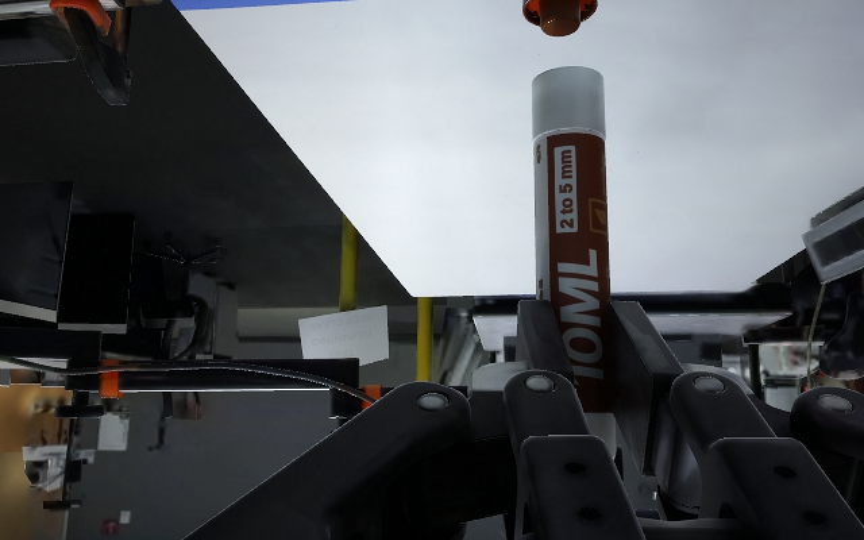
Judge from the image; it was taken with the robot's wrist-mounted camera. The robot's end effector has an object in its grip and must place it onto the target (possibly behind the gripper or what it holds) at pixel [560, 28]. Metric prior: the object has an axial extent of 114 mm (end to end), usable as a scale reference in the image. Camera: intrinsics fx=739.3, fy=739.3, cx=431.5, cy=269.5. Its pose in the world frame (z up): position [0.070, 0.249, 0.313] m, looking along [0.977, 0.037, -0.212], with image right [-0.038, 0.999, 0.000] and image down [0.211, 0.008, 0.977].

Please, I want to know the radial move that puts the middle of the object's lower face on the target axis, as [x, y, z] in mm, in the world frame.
[-0.4, -1.3, 0.0]
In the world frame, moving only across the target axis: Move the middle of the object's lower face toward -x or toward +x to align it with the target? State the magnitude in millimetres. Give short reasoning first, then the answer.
Move to the right ≈ -1.1 mm, along [-0.23, 0.97, 0.00]
Move further from the camera ≈ -0.7 mm, along [0.97, 0.23, 0.00]
x: -1.1 × -0.23 + -0.7 × 0.97 = -0.4 mm
Answer: -x, 0.4 mm
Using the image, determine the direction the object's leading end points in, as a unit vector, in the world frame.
[-0.02, 0.01, -1.00]
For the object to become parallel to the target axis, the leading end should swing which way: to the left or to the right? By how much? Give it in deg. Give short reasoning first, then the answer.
Leading end at (567, 81)
50 mm back along its center line: (572, 278)
If it were straight, that would be at (575, 277)
The difference has a component of 3.2 px to the left
At about 4.3 px/mm, that's 3.2 / 4.3 = 0.7 mm
Its back end leans asin(0.7 / 50) = 1° that way, so its leading end points to the right
Answer: Left, 1°
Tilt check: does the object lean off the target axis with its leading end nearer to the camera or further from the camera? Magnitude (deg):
Nearer, 1°
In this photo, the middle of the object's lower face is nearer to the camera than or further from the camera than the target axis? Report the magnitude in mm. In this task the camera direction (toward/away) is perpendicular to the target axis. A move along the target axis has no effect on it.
Further, 0.7 mm
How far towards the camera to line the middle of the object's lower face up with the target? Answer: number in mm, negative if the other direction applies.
0.7
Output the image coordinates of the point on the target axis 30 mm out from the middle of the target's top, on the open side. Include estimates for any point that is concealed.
(565, 139)
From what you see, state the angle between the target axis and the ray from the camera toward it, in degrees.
60°
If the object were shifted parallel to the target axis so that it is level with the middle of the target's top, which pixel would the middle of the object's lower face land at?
(565, 29)
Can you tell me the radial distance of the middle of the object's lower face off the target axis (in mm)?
1.3 mm
